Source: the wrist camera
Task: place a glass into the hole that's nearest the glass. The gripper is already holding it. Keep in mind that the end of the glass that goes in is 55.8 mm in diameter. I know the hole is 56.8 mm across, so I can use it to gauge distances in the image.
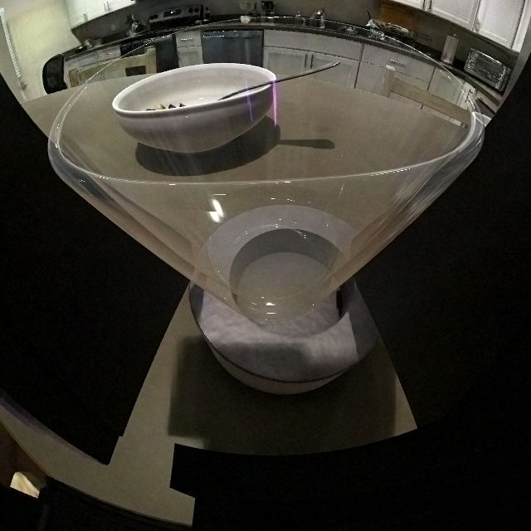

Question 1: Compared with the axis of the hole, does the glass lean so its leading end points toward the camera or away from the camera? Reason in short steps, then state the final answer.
Leading end at [272, 264]
50 mm back along its center line: [268, 174]
If it were straight, that would be at [280, 160]
The difference has a component of 14.1 px toward the camera
At about 2.12 px/mm, that's 14.1 / 2.12 = 6.7 mm
Its top leans asin(6.7 / 50) = 8° that way, so its leading end points away from the camera
So: away
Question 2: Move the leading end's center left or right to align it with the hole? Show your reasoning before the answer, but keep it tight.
Leading end at [272, 264], hole at [293, 276]
Gap along the axis ≈ 9.0 mm
Pushed straight in, it lands at [271, 275]
Its miss has a component of 21.6 px left
Scale that way ≈ 2.25 px/mm
Offset = 21.6 / 2.25 = 9.6 mm
So: right
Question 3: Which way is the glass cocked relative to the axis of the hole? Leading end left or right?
right
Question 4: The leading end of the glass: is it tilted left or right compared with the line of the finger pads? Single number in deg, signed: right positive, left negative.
0
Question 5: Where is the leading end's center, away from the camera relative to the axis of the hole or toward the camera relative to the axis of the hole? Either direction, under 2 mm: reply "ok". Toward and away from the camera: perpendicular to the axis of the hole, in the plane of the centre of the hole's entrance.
ok
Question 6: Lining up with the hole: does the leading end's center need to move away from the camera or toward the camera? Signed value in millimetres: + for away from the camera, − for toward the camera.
+1.6
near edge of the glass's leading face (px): [263, 322]
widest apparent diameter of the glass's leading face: 118 px
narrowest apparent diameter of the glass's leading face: 106 px
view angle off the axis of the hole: 33°
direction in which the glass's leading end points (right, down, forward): [0.04, 0.45, 0.89]
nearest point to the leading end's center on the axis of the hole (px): [295, 264]
